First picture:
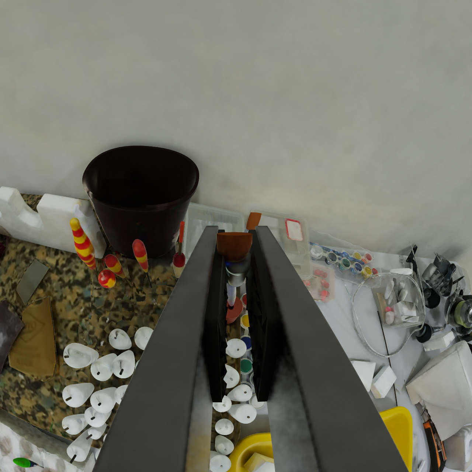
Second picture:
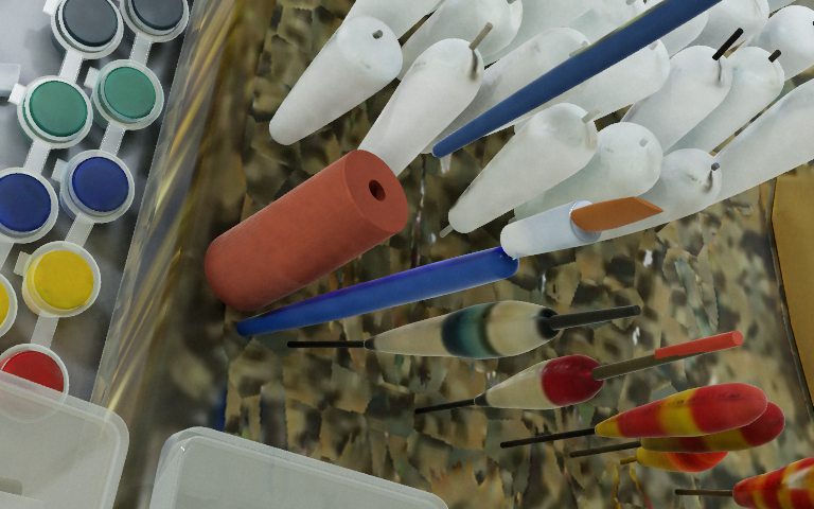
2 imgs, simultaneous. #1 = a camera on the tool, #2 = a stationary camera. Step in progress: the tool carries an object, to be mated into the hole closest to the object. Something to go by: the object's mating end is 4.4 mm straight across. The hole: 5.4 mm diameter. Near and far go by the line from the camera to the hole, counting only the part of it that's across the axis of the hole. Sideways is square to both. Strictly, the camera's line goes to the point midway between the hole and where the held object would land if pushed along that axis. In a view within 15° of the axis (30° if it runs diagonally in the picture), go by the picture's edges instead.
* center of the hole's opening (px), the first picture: (230, 306)
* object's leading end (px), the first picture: (231, 304)
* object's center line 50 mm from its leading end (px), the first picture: (231, 296)
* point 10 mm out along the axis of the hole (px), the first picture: (229, 306)
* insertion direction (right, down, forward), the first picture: [0.04, 0.29, 0.96]
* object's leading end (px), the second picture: (434, 153)
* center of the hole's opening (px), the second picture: (377, 190)
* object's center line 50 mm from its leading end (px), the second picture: (619, 41)
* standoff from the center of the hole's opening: 19 mm
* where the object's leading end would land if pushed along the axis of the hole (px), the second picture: (371, 192)
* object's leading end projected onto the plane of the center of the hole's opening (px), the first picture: (232, 304)
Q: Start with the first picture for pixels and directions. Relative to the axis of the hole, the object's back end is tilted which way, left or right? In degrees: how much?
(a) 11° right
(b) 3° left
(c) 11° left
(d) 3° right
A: d
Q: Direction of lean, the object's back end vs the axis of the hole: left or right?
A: right
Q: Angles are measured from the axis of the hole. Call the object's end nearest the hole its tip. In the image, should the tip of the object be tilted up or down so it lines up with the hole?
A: up
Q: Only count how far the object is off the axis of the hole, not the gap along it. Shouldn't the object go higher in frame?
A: No
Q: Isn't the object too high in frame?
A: Yes
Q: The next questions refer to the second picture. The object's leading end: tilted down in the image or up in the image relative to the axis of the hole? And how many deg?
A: up, 1°
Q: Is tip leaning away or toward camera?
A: away
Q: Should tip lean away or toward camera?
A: toward
